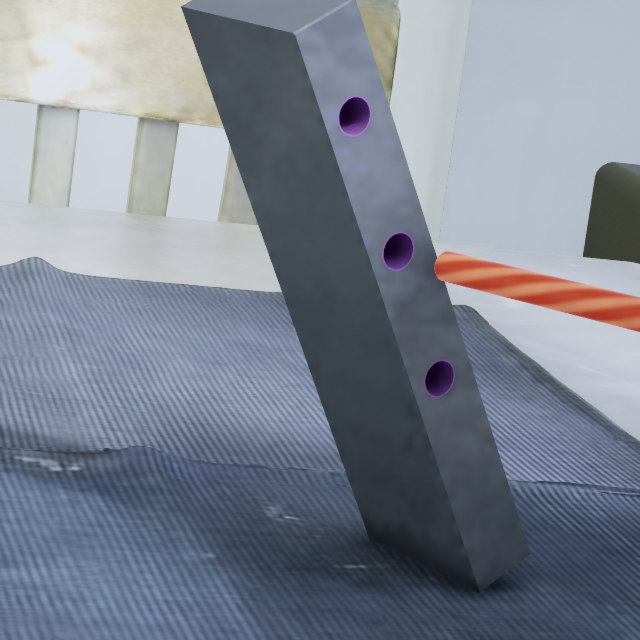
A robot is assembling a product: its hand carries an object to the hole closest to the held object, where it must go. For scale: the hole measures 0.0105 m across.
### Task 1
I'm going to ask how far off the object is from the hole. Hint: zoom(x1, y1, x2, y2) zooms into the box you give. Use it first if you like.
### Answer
zoom(370, 190, 540, 360)
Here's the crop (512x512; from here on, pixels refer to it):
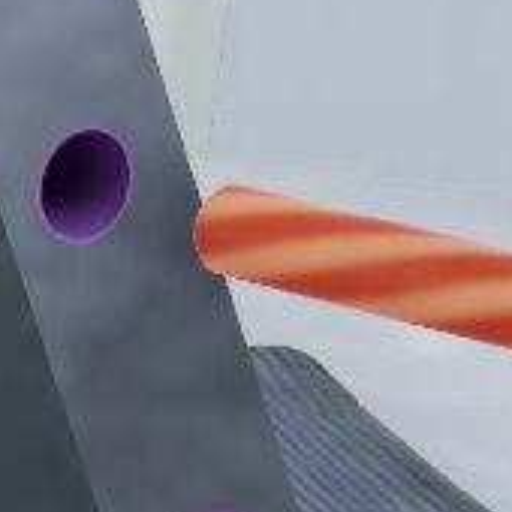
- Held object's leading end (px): (227, 228)
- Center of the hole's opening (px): (85, 184)
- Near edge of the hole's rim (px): (44, 171)
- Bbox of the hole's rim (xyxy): [40, 130, 129, 239]
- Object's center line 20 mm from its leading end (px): (368, 264)
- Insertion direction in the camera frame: [-0.59, -0.23, 0.78]
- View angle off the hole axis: 40°
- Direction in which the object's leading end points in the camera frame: [-0.59, -0.18, 0.78]
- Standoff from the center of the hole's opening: 15.5 mm
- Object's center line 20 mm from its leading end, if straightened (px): (366, 275)
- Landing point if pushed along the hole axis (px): (124, 193)
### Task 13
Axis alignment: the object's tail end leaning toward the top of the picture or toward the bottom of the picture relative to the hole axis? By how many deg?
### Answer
3° up
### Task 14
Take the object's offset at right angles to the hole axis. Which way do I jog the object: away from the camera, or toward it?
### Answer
toward
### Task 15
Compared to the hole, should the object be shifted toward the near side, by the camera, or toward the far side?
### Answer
Toward the near side, 4.9 mm.
